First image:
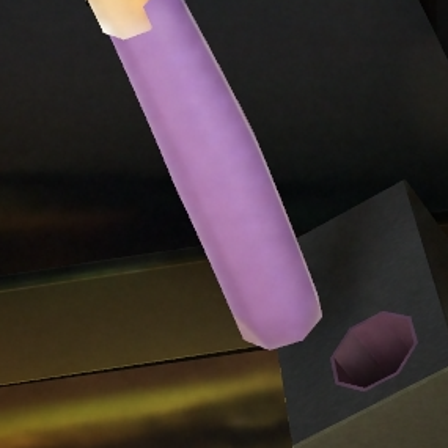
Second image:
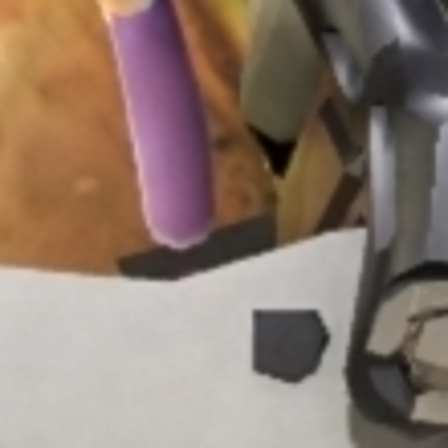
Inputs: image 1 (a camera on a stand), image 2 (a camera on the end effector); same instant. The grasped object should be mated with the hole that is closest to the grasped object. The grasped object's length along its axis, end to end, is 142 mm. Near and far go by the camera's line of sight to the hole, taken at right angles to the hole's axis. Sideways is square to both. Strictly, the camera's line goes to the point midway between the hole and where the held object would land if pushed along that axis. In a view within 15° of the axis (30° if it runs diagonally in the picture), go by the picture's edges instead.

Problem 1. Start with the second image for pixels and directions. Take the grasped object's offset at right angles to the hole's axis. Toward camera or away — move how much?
8.7 mm toward the camera.
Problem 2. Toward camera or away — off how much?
8.7 mm away from the camera.
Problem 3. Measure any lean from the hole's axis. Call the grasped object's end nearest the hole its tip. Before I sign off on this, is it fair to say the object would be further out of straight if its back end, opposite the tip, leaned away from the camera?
No
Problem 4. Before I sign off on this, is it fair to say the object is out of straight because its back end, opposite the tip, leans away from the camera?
No
